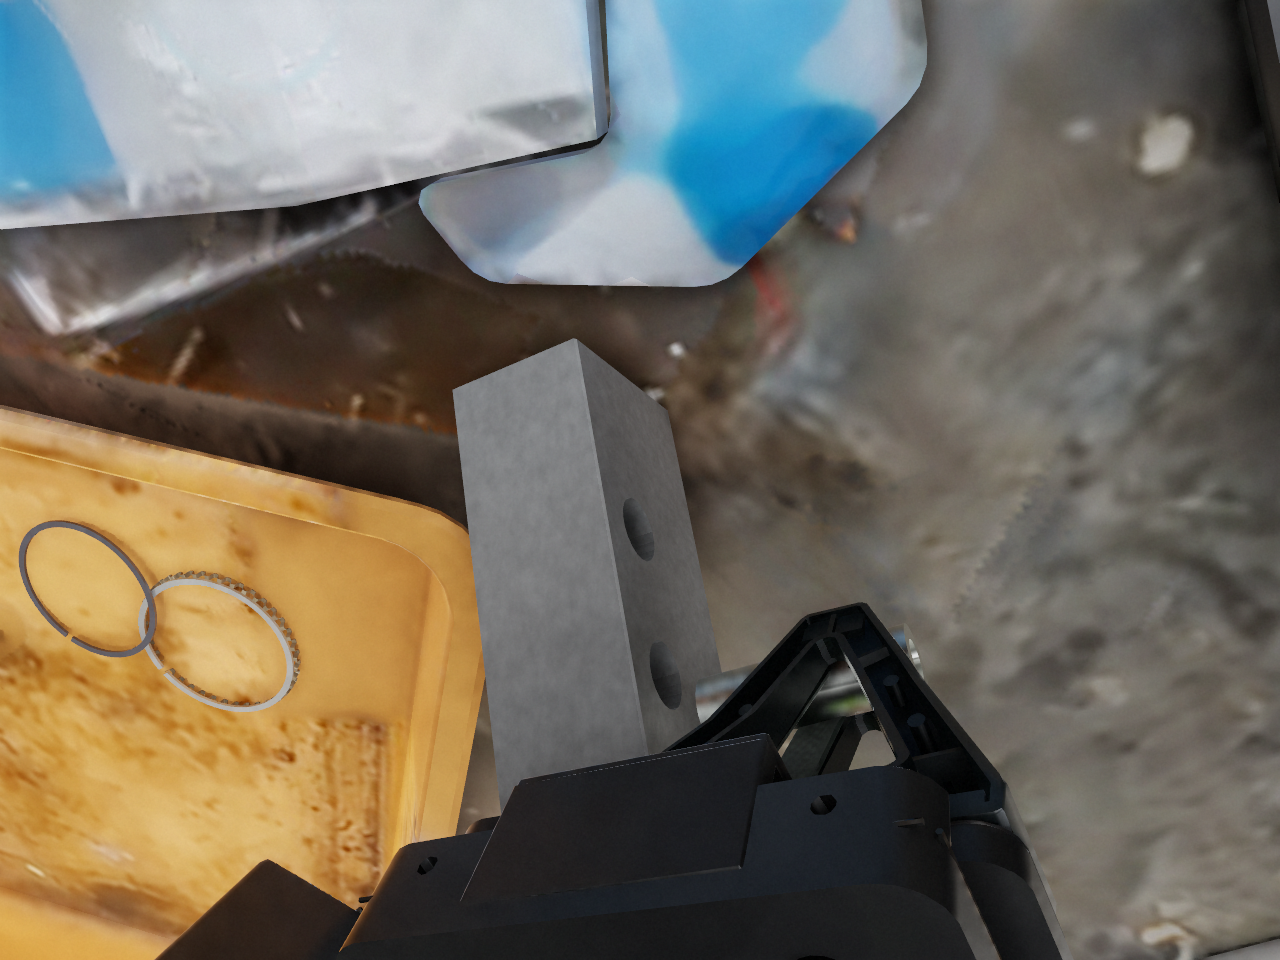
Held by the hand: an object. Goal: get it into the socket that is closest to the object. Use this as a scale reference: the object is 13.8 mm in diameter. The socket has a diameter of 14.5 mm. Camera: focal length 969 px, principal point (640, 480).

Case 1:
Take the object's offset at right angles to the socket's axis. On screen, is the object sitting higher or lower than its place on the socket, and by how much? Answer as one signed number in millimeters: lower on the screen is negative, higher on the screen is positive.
-9.5 mm
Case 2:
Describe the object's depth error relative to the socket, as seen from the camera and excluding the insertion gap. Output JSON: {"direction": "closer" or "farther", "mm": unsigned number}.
{"direction": "closer", "mm": 1.9}
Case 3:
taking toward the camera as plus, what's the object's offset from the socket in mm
+1.9 mm
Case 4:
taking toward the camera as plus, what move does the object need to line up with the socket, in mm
-1.9 mm
